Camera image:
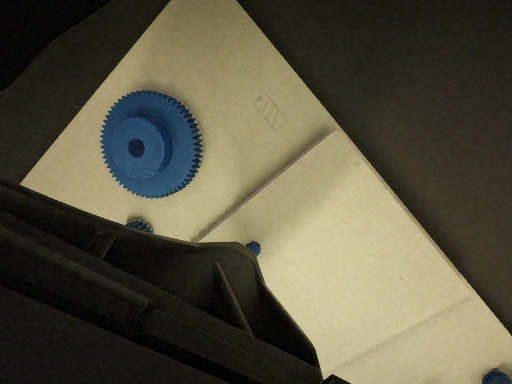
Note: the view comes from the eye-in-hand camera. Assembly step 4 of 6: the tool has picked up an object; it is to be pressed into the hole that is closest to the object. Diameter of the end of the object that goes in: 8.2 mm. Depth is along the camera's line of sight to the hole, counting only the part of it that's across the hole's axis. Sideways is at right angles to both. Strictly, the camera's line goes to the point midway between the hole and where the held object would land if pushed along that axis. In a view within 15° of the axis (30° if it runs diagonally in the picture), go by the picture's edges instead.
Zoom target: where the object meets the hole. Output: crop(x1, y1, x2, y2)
crop(200, 200, 300, 300)
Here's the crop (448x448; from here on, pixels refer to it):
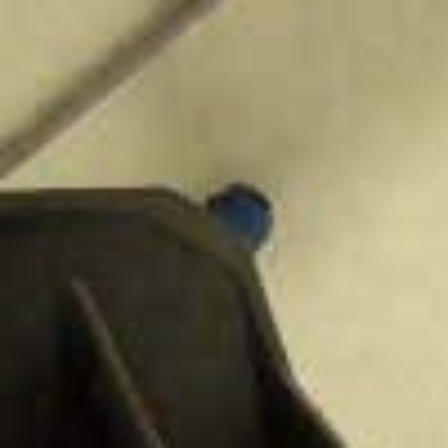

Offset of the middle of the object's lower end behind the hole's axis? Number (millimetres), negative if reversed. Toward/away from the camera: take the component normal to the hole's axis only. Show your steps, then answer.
Leading end at (235, 221), hole at (237, 218)
Gap along the axis ≈ 1.7 mm
Pushed straight in, it lands at (238, 215)
Its miss has a component of 3.0 px toward the viewer
Scale that way ≈ 7.29 px/mm
Offset = 3.0 / 7.29 = 0.4 mm
=> -0.4

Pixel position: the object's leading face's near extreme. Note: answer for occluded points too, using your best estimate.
(250, 195)

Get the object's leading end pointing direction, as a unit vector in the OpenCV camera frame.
[0.25, -0.26, 0.93]

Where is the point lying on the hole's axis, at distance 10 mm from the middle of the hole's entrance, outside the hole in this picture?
(218, 250)

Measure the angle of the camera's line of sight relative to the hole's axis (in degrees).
26°

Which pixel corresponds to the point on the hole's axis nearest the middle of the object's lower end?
(234, 223)
